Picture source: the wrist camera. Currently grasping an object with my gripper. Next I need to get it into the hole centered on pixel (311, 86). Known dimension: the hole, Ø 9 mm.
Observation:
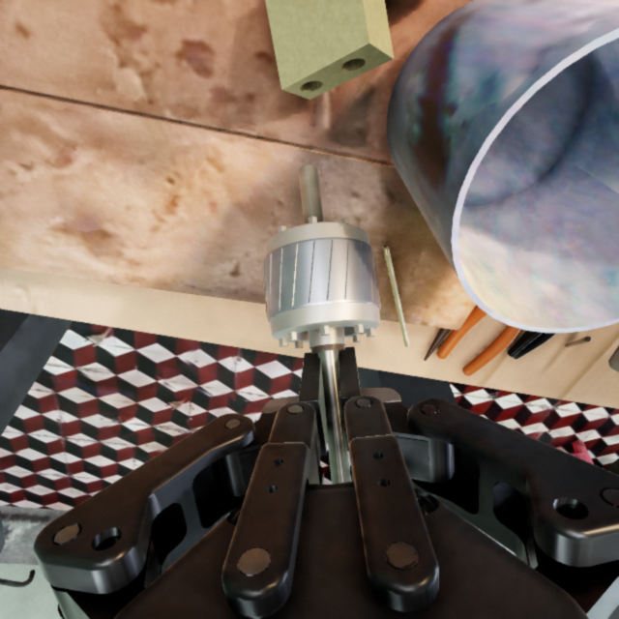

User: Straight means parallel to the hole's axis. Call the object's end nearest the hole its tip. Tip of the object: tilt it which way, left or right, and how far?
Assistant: 3° to the left

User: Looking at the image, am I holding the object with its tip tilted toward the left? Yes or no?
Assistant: No

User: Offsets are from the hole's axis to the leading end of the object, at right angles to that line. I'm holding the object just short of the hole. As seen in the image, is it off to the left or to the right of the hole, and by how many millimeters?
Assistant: To the left, 7.3 mm

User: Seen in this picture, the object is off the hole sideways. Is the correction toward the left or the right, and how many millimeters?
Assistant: Toward the right, 7.3 mm

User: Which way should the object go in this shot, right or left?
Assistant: It should go right.

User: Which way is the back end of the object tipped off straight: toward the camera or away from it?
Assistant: The back end is tipped toward the camera.

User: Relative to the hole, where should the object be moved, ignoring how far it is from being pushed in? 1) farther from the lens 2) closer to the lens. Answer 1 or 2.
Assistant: 2

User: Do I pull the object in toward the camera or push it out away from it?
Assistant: Pull it in toward the camera, 9.8 mm.
